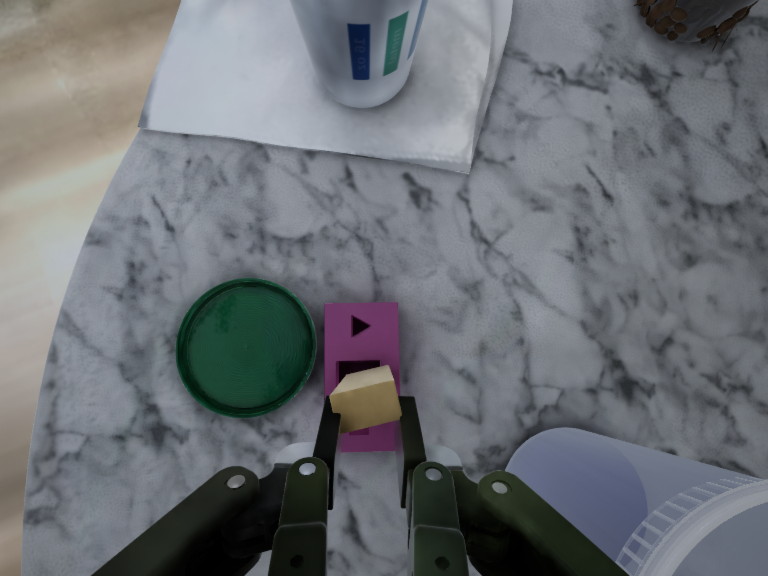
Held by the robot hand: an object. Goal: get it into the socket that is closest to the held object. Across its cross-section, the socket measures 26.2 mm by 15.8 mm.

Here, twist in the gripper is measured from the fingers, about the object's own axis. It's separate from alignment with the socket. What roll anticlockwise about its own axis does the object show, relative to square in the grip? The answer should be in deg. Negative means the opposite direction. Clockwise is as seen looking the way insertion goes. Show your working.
Across its leading end, its midline runs from (348, 387) to (391, 377)
Square in the fingers, that would run from (348, 381) to (392, 383)
So it's rolled about 15° anticlockwise
Answer: 15
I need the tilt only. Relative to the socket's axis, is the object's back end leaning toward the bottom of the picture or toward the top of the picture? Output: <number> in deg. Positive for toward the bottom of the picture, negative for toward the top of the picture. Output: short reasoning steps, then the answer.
Leading end at (370, 382)
50 mm back along its center line: (367, 396)
If it were straight, that would be at (369, 395)
The difference has a component of 0.9 px toward the bottom of the picture
At about 2.35 px/mm, that's 0.9 / 2.35 = 0.4 mm
Its back end leans asin(0.4 / 50) = 0° that way
Answer: 0
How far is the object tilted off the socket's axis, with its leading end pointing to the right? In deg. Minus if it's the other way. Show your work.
Leading end at (370, 382)
50 mm back along its center line: (367, 396)
If it were straight, that would be at (369, 395)
The difference has a component of 1.7 px to the left
At about 2.28 px/mm, that's 1.7 / 2.28 = 0.7 mm
Its back end leans asin(0.7 / 50) = 1° that way, so its leading end points to the right
Answer: 1
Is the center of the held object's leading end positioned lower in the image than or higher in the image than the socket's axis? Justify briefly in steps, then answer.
Leading end at (370, 382), socket at (358, 374)
Gap along the axis ≈ 2.2 mm
Pushed straight in, it lands at (370, 381)
Its miss has a component of 7.5 px toward the bottom of the picture
Scale that way ≈ 1.77 px/mm
Offset = 7.5 / 1.77 = 4.2 mm
Answer: Lower
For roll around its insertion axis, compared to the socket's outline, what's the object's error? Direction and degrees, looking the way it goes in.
Counterclockwise 12°
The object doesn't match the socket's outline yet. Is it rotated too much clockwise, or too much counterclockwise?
It's rotated too much counterclockwise.
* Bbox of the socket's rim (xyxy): [335, 360, 381, 389]
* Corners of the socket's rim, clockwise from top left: (335, 361), (380, 360), (381, 387), (335, 389)
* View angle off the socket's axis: 6°
